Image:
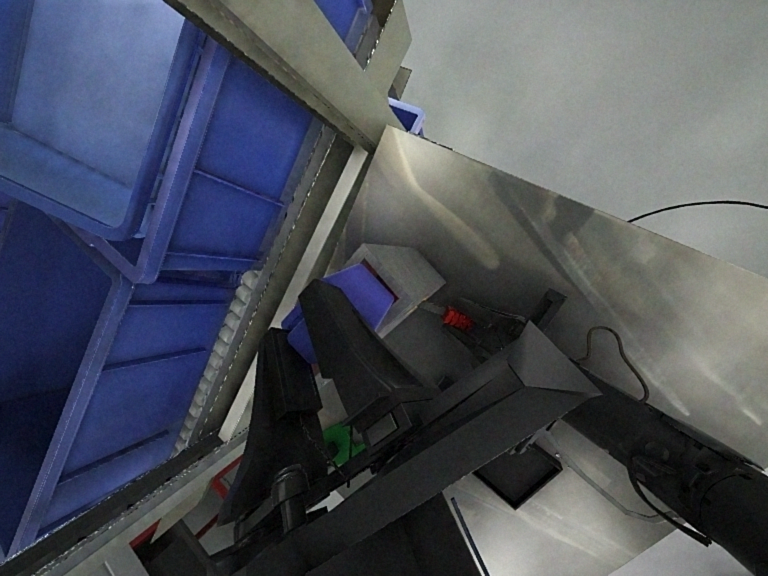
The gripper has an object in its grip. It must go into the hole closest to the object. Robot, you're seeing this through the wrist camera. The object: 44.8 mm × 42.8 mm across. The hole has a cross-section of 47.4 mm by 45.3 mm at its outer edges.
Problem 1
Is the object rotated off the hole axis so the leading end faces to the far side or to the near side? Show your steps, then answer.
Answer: Leading end at [359, 298]
50 mm back along its center line: [337, 317]
If it were straight, that would be at [323, 310]
The difference has a component of 10.0 px to the near side
At about 1.24 px/mm, that's 10.0 / 1.24 = 8.1 mm
Its back end leans asin(8.1 / 50) = 9° that way, so its leading end points to the far side
Final answer: far side
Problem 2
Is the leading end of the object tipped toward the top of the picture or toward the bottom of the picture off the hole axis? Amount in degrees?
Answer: up, 9°
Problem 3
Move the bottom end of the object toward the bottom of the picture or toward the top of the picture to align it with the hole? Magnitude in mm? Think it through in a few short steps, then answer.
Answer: Leading end at [359, 298], hole at [363, 296]
Gap along the axis ≈ 6.4 mm
Pushed straight in, it lands at [363, 296]
Its miss has a component of 0.6 px toward the bottom of the picture
Scale that way ≈ 1.15 px/mm
Offset = 0.6 / 1.15 = 0.5 mm
Final answer: up, 0.5 mm
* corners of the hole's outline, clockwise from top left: [364, 258], [399, 298], [362, 332], [331, 294]
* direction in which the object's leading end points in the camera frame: [0.20, -0.21, 0.96]
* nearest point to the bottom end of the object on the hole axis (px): [359, 297]
